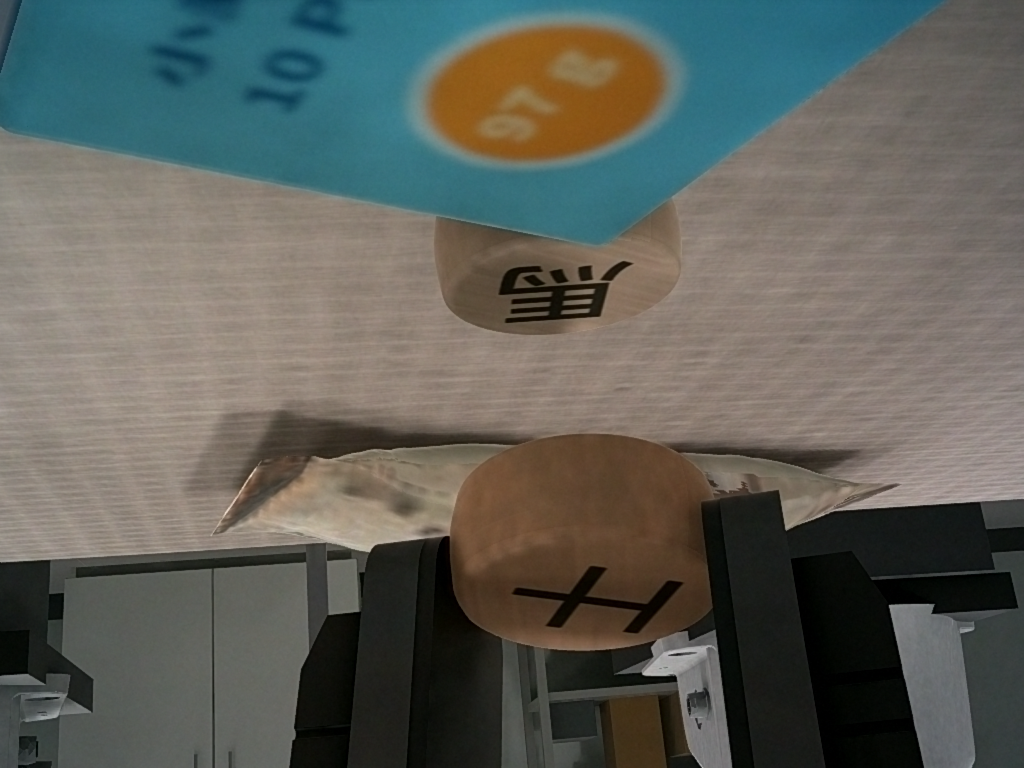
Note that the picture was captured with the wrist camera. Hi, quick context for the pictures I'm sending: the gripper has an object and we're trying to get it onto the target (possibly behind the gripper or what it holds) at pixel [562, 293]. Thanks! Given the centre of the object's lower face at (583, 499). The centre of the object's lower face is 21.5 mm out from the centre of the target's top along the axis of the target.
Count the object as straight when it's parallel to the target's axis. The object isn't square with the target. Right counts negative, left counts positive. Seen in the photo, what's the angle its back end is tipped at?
3°
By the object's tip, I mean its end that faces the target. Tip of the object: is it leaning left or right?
Right.
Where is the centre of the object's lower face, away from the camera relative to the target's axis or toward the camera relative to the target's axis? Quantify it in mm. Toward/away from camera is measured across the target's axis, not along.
0.1 mm toward
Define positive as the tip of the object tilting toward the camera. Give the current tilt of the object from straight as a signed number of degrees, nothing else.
-17
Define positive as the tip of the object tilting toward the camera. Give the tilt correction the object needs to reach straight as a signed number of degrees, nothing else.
17
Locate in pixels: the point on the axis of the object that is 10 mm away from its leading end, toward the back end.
(587, 595)
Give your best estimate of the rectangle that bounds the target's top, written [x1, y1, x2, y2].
[442, 238, 681, 337]
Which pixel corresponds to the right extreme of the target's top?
(683, 279)
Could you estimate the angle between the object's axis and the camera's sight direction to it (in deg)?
60
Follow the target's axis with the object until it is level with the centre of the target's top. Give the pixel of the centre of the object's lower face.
(560, 292)
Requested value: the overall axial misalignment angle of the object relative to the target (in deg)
17
